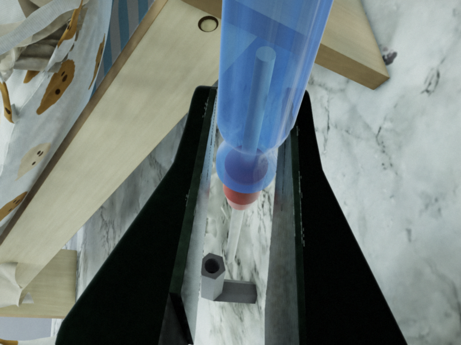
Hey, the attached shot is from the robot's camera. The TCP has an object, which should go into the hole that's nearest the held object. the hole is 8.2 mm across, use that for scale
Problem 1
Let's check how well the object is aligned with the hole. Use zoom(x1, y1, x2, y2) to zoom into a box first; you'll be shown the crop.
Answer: zoom(170, 200, 270, 300)
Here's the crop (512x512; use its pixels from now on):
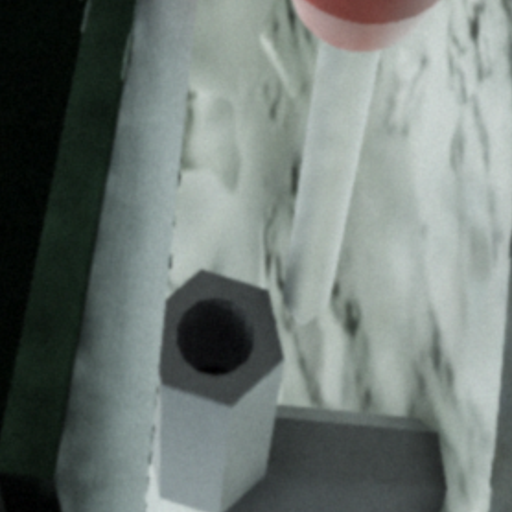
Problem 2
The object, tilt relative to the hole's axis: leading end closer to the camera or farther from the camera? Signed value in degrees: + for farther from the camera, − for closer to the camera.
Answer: 0
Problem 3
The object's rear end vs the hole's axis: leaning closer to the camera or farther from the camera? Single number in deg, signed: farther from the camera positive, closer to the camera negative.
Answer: 0
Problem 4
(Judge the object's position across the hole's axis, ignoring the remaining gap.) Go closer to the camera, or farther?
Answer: Closer.
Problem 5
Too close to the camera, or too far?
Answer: Too far.
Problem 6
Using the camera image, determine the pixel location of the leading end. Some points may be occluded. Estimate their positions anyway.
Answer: [302, 318]
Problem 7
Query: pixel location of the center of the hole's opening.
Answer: [215, 336]
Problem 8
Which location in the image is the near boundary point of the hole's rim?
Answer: [210, 374]
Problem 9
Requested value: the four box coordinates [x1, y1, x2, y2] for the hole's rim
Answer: [176, 297, 254, 375]
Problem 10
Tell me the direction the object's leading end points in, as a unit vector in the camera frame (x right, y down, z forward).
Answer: [-0.05, 0.46, 0.89]
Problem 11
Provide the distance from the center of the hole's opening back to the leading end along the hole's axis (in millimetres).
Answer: 2.2
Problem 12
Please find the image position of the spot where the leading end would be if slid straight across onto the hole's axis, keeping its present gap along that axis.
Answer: [216, 330]
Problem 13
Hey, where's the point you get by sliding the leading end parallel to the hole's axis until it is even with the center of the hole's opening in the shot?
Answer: [301, 324]
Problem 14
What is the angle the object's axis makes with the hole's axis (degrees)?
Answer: 0
